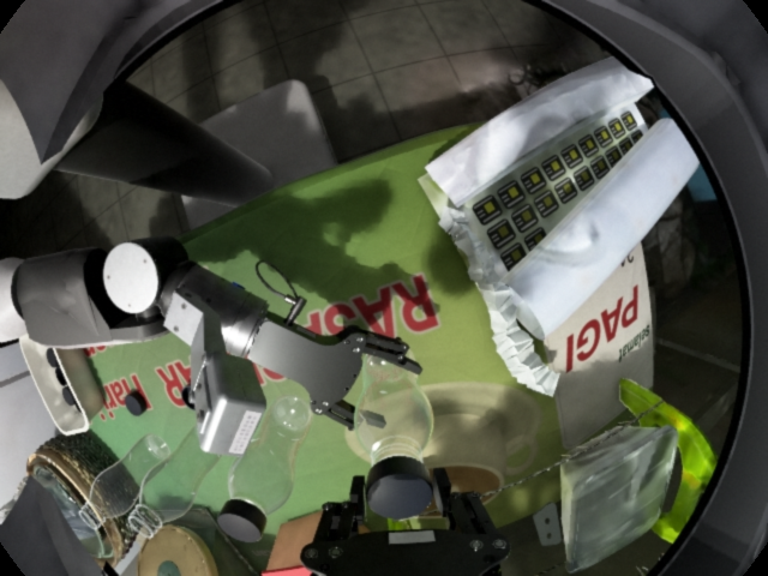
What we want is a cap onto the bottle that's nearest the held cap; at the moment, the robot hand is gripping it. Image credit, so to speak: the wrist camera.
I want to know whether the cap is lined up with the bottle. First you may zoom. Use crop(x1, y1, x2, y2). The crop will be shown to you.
crop(340, 420, 460, 540)
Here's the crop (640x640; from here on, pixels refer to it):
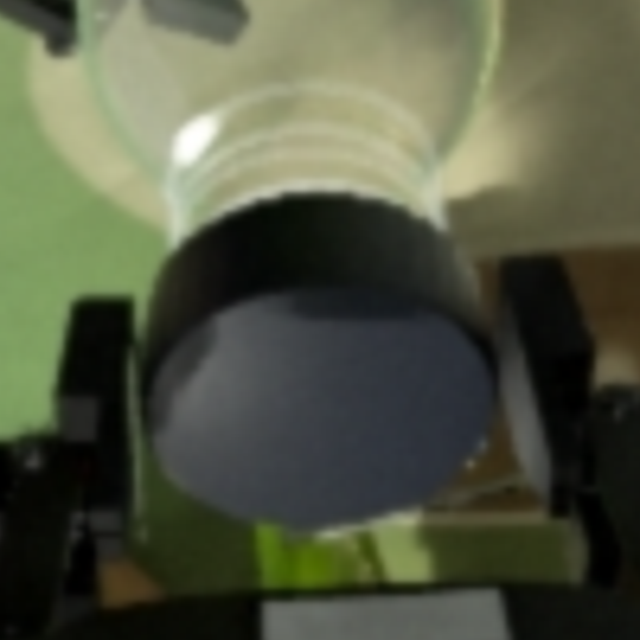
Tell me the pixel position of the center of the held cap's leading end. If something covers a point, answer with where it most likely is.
x=314, y=322
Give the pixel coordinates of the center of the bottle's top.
x=313, y=288
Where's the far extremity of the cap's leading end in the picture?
x=325, y=439
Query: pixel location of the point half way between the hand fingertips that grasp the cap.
x=318, y=338
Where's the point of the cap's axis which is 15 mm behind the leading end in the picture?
x=320, y=400
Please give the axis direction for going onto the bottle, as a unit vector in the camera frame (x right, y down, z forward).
[-0.02, -0.14, 0.99]
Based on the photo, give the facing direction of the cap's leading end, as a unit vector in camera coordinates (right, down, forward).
[-0.01, -0.06, 1.00]
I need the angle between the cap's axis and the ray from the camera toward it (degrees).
38.6 degrees
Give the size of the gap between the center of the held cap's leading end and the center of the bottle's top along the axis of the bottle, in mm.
6.6 mm
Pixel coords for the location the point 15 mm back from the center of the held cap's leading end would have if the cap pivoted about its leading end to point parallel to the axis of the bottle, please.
x=322, y=407
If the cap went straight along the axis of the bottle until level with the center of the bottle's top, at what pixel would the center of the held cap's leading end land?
x=310, y=287
